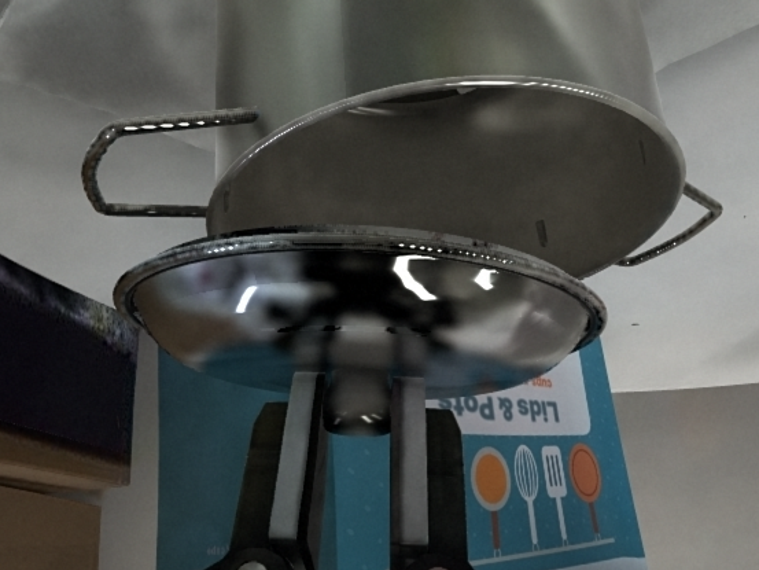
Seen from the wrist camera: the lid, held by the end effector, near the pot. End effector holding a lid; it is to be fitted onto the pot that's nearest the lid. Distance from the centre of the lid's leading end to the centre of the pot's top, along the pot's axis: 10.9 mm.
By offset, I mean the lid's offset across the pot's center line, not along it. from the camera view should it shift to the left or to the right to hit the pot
to the right
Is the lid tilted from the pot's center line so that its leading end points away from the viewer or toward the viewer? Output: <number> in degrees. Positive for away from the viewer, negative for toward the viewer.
-4.3
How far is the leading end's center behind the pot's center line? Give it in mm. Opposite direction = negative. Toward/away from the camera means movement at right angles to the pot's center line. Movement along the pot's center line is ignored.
9.7
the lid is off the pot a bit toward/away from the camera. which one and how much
away, 9.7 mm
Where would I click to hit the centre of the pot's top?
(441, 238)
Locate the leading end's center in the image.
(363, 312)
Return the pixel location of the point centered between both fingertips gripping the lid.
(360, 398)
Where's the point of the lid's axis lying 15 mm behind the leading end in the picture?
(360, 382)
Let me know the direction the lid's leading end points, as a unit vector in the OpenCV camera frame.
[0.03, -0.97, 0.23]
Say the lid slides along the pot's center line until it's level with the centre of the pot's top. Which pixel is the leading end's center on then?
(360, 265)
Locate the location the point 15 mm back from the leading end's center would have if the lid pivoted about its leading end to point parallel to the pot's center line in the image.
(367, 381)
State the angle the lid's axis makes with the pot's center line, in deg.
7.5
